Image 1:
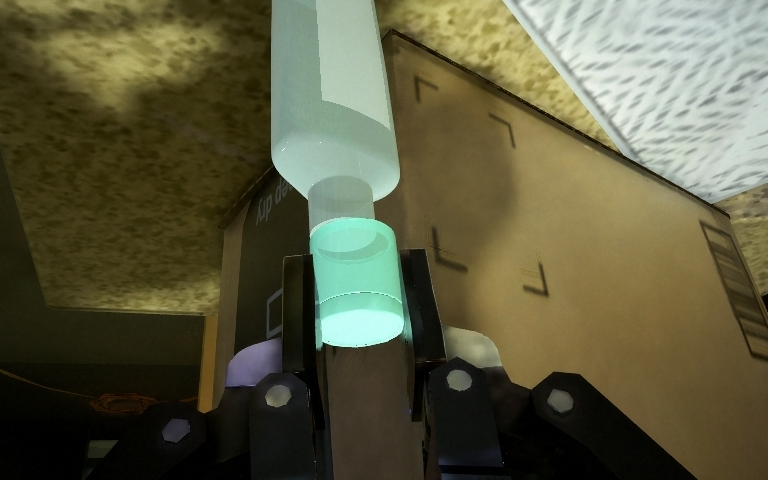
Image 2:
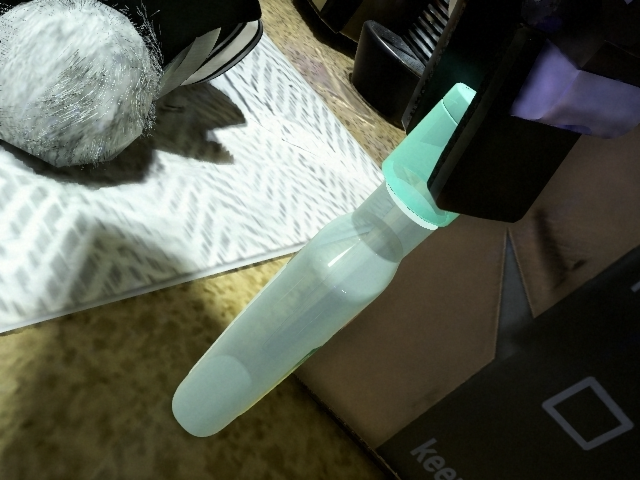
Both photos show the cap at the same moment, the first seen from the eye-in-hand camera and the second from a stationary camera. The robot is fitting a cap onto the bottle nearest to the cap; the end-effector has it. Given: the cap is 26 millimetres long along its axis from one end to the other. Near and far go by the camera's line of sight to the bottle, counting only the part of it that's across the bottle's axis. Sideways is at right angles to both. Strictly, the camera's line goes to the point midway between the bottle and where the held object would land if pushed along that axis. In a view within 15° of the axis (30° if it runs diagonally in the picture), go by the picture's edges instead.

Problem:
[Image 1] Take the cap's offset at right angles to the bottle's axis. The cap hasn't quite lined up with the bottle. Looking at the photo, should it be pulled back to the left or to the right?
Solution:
It should be pulled back to the left.
